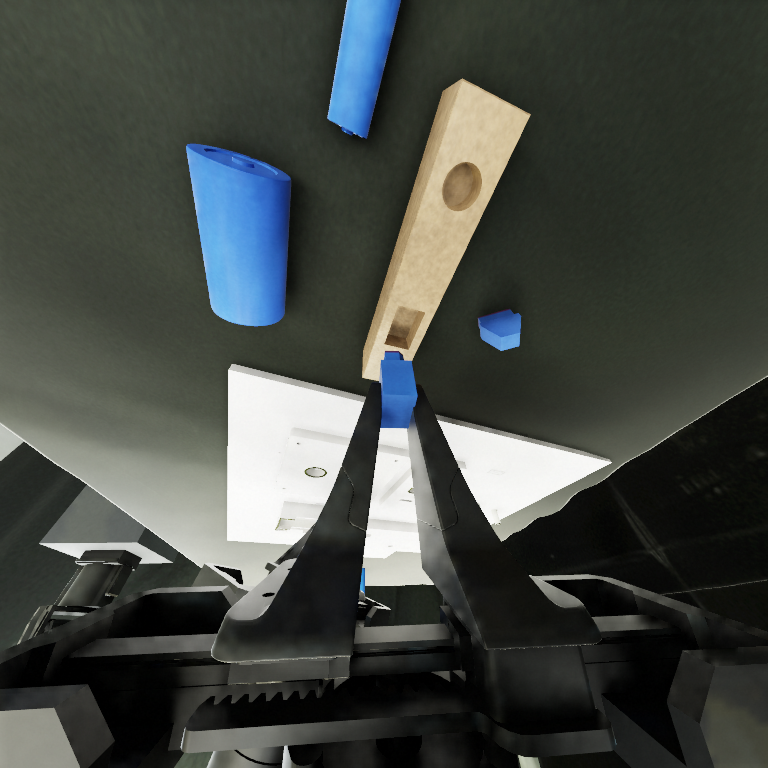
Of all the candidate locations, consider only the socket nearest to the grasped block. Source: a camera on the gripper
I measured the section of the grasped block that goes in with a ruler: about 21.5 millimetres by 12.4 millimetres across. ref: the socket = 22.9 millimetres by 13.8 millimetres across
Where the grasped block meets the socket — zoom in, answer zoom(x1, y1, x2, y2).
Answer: zoom(260, 280, 460, 480)
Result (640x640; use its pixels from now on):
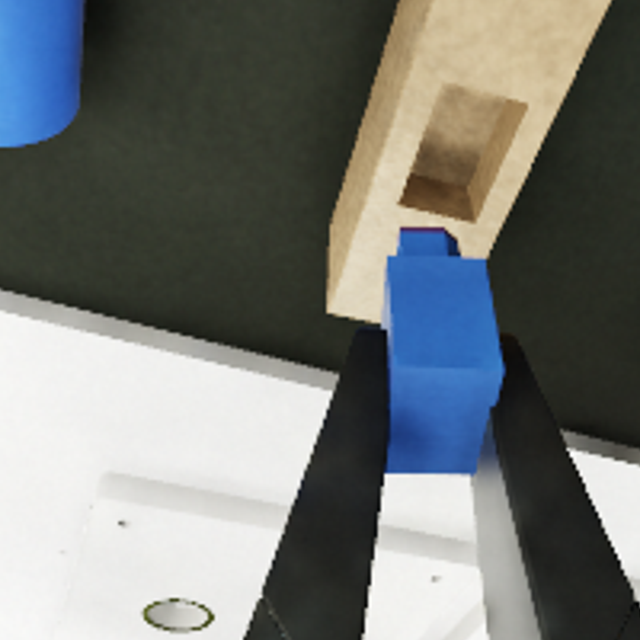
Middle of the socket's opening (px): [460, 157]
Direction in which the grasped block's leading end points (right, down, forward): [-0.04, -0.73, 0.68]
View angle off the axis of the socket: 32°
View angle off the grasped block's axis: 43°
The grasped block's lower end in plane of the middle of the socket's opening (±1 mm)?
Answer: No
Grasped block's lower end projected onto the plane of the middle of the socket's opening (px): [413, 186]
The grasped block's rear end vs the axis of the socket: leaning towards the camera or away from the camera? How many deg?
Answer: Away, 3°
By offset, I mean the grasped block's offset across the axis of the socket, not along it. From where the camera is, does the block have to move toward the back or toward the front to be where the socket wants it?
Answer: front
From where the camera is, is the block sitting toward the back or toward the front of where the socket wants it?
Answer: back
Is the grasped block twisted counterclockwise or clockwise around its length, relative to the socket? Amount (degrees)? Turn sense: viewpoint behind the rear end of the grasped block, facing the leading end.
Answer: Counterclockwise, 13°
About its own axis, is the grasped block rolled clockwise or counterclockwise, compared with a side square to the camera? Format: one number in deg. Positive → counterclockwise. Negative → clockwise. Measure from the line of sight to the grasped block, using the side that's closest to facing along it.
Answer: -9
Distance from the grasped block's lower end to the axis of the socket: 9 mm
